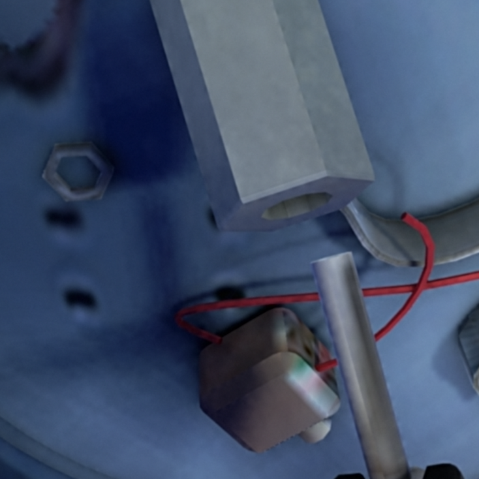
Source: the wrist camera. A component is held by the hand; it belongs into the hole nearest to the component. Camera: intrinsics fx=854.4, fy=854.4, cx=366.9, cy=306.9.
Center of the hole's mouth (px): [297, 206]
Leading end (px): [330, 257]
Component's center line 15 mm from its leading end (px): [365, 384]
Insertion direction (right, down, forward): [-0.30, -0.95, 0.11]
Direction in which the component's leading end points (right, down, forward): [-0.26, -0.96, -0.12]
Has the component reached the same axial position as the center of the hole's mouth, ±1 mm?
No
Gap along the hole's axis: 7 mm
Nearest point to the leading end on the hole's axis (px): [314, 262]
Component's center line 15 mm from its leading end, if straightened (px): [370, 385]
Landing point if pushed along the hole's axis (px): [313, 201]
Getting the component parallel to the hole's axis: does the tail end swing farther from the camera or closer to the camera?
Closer
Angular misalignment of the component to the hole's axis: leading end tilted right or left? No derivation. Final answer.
Right
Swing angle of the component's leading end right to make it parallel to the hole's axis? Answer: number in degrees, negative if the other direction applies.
-2
